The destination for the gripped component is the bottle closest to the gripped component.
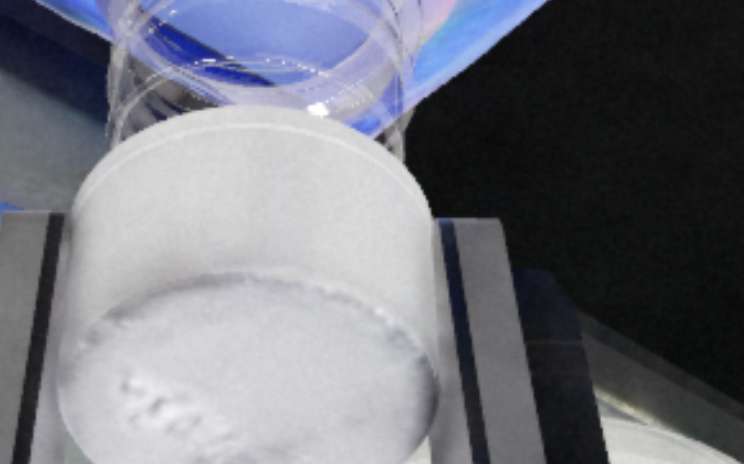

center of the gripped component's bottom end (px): (250, 244)
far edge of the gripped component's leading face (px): (244, 365)

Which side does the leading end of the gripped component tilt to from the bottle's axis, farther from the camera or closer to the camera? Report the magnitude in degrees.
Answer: farther, 6°

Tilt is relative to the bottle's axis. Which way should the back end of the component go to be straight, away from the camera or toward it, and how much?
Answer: Away from the camera, 6 degrees.
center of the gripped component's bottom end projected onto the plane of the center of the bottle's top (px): (253, 185)
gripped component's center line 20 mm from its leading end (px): (247, 381)
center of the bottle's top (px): (253, 163)
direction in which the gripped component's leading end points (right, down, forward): [0.02, -0.69, 0.72]

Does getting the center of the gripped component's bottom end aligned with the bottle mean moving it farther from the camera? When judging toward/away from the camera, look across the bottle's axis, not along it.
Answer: no

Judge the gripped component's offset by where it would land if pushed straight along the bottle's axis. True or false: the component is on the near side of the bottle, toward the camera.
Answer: False
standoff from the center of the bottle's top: 0.88 cm
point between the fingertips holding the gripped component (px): (250, 309)
